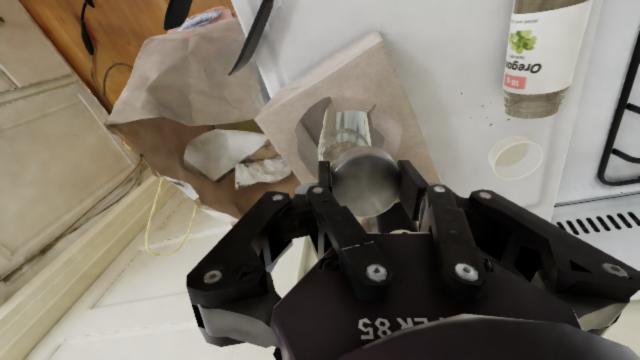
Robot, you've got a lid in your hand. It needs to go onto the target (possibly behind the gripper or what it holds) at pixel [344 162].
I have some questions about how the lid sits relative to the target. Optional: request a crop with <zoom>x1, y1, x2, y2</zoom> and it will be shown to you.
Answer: <zoom>270, 70, 430, 230</zoom>
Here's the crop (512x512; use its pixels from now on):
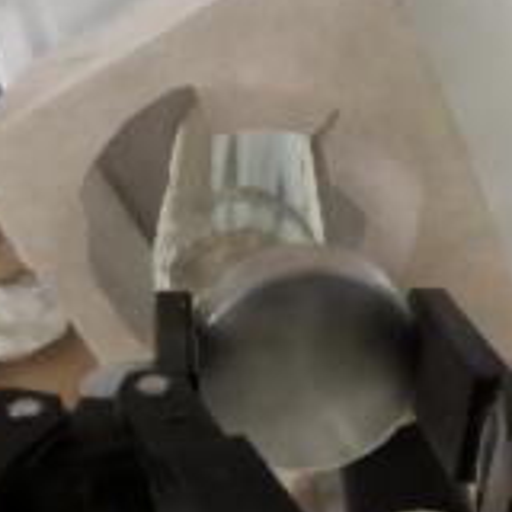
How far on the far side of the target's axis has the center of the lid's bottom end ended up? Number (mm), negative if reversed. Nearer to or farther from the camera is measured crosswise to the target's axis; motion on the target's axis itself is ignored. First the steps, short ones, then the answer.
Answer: Leading end at (296, 347), target at (237, 294)
Gap along the axis ≈ 30.5 mm
Pushed straight on, it lands at (290, 272)
Its miss has a component of 20.3 px closer to the camera
Scale that way ≈ 3.71 px/mm
Offset = 20.3 / 3.71 = 5.5 mm
Final answer: -5.5
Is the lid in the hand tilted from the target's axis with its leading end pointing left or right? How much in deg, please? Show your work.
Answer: Leading end at (296, 347)
10 mm back along its center line: (305, 370)
If it were straight, that would be at (298, 376)
The difference has a component of 6.2 px right
At about 5.29 px/mm, that's 6.2 / 5.29 = 1.2 mm
Its back end leans asin(1.2 / 10) = 7° that way, so its leading end points left
Final answer: 7° left
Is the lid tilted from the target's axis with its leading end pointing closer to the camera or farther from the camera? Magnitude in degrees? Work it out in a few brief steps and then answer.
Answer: Leading end at (296, 347)
10 mm back along its center line: (305, 370)
If it were straight, that would be at (298, 376)
The difference has a component of 5.9 px closer to the camera
At about 4.22 px/mm, that's 5.9 / 4.22 = 1.4 mm
Its back end leans asin(1.4 / 10) = 8° that way, so its leading end points farther from the camera
Final answer: 8° farther
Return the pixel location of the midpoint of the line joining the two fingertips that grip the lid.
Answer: (294, 331)
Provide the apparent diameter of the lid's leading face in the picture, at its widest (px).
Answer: 224
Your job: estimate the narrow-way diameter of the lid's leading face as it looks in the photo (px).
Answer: 196
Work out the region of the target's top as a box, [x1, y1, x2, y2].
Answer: [155, 219, 320, 361]
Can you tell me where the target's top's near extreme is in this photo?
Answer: (234, 219)
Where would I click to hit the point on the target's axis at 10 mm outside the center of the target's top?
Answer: (236, 317)
